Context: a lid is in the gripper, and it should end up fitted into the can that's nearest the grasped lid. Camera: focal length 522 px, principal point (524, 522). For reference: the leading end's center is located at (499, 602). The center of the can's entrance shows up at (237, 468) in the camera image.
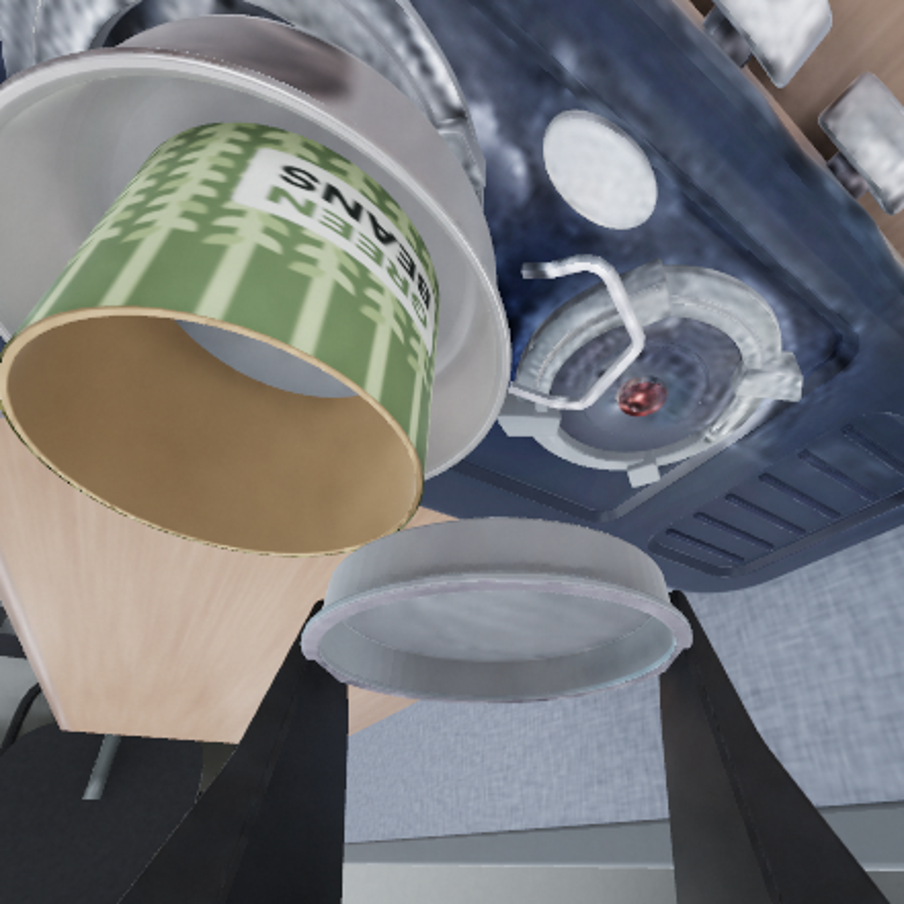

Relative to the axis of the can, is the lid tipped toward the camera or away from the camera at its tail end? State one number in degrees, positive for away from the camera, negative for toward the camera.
1

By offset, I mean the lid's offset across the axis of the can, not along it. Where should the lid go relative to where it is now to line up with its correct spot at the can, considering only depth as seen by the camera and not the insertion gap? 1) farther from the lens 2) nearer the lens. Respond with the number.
2

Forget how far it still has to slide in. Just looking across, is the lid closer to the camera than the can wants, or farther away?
farther away

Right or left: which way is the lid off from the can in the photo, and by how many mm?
Right, 47.4 mm

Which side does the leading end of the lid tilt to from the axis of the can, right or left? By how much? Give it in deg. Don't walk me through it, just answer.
Left, 1°

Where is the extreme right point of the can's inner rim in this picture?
(415, 497)

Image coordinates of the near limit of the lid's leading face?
(558, 519)

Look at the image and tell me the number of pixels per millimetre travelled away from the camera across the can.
3.6

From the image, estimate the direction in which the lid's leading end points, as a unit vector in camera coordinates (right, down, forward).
[-0.03, -0.85, 0.52]

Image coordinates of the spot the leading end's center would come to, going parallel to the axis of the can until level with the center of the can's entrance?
(500, 517)

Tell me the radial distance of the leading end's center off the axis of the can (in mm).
47.5 mm
